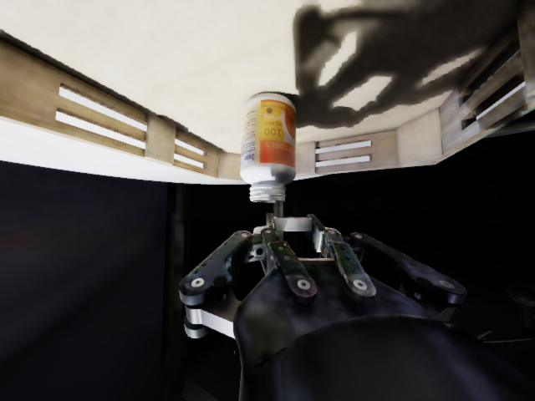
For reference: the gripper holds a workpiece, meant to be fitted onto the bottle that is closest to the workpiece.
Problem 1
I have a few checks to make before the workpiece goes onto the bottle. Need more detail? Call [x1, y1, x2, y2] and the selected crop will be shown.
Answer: [230, 160, 360, 290]
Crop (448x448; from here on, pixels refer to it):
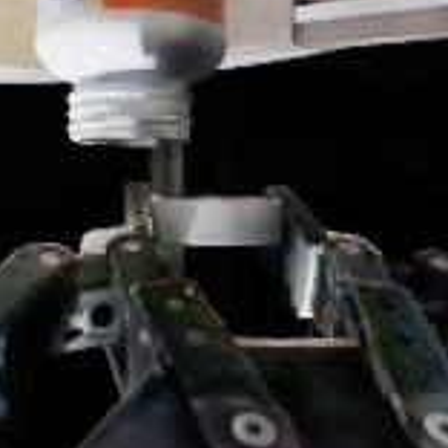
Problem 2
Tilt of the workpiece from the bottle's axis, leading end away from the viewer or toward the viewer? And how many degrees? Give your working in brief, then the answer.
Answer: If it were straight, the workpiece would be seen about 91° from end-on
It's seen about 92° from end-on
Its back end leans 92 - 91 = 1° away from the viewer, so its leading end points toward the viewer
=> 1° toward
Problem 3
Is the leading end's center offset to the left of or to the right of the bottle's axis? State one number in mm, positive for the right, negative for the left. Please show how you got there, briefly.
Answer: Leading end at [211, 197], bottle at [130, 141]
Gap along the axis ≈ 16.1 mm
Pushed straight on, it lands at [211, 142]
Its miss has a component of 81.1 px to the right
Scale that way ≈ 3.4 px/mm
Offset = 81.1 / 3.4 = 23.9 mm
=> 23.9
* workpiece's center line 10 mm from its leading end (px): [210, 232]
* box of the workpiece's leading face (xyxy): [143, 195, 281, 201]
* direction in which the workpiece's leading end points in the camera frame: [0.02, -1.00, 0.07]
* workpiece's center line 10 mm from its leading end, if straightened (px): [210, 232]
